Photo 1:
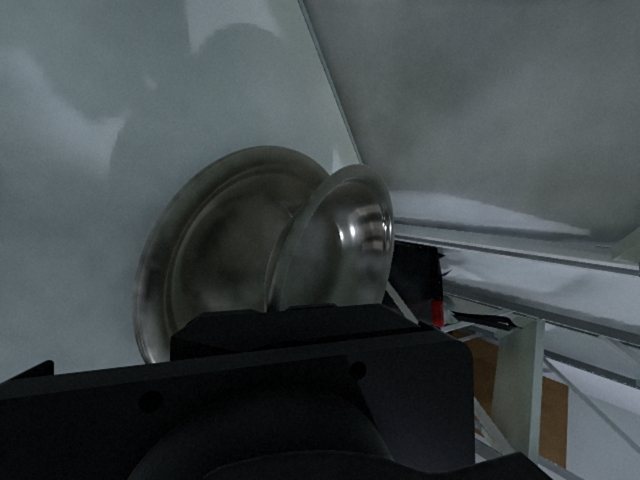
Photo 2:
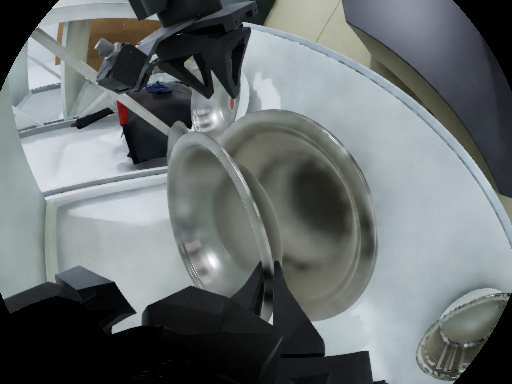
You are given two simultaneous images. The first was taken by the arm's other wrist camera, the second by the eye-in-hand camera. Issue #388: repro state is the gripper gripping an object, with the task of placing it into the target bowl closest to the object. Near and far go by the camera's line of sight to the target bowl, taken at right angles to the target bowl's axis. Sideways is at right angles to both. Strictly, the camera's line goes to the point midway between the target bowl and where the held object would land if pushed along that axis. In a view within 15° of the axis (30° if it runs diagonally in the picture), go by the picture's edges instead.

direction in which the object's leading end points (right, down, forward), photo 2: [0.75, -0.17, 0.64]
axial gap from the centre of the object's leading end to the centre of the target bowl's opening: 6 mm
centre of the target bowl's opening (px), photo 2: [260, 229]

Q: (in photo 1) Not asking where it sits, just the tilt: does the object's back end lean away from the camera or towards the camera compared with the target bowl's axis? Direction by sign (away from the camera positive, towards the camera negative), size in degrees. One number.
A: 0
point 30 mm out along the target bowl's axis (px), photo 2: [239, 237]
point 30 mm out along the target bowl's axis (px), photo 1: [312, 281]
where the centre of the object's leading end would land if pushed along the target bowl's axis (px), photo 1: [308, 264]
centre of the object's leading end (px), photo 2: [240, 225]
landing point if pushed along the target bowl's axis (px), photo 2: [245, 224]

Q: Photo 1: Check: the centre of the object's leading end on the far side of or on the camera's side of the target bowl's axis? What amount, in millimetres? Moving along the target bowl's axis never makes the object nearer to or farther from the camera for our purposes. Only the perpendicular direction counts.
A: far side, 24 mm

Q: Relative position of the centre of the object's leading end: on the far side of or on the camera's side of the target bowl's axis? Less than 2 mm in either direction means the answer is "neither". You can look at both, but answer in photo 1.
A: far side
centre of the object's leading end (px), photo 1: [312, 266]
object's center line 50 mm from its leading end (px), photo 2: [203, 237]
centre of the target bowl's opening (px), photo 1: [290, 273]

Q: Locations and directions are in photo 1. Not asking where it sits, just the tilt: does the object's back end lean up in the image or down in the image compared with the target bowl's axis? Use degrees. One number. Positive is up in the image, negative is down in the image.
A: -1
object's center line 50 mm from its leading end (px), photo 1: [349, 278]
